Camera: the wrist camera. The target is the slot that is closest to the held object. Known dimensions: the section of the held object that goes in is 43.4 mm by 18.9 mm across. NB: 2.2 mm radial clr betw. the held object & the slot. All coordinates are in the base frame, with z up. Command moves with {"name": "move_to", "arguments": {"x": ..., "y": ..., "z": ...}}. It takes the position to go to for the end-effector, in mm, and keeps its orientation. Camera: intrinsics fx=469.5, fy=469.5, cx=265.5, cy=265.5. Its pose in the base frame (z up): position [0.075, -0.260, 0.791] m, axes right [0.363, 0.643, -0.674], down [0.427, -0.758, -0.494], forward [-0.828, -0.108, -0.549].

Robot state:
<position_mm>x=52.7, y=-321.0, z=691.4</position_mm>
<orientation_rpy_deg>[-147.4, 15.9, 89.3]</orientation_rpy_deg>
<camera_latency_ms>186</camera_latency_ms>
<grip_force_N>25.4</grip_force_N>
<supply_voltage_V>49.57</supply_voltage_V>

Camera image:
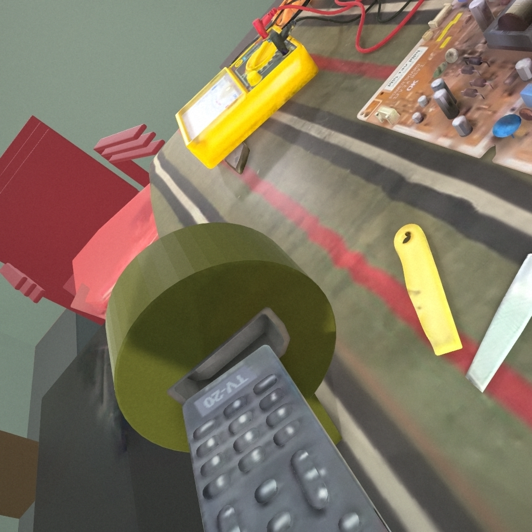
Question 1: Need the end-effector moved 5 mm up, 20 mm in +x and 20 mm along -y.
{"name": "move_to", "arguments": {"x": 72.7, "y": -341.0, "z": 696.4}}
